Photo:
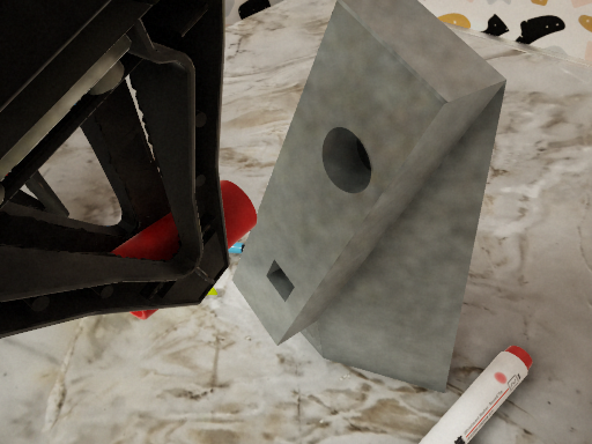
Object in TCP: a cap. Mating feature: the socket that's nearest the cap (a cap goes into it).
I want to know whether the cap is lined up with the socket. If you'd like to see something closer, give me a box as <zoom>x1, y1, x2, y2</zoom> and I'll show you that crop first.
<zoom>150, 30, 470, 350</zoom>
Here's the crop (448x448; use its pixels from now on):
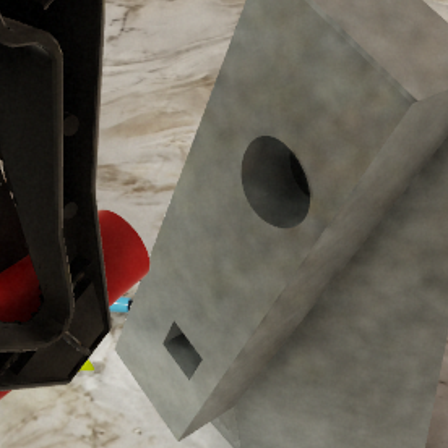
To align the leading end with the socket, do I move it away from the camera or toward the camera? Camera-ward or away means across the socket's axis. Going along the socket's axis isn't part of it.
toward
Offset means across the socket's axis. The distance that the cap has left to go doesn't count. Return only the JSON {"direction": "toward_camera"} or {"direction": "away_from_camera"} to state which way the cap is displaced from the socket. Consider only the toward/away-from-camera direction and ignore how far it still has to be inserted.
{"direction": "away_from_camera"}
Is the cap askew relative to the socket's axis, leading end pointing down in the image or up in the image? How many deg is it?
13° up
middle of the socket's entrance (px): [273, 184]
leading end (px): [120, 243]
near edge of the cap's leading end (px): [139, 235]
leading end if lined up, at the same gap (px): [129, 243]
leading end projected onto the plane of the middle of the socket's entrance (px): [262, 185]
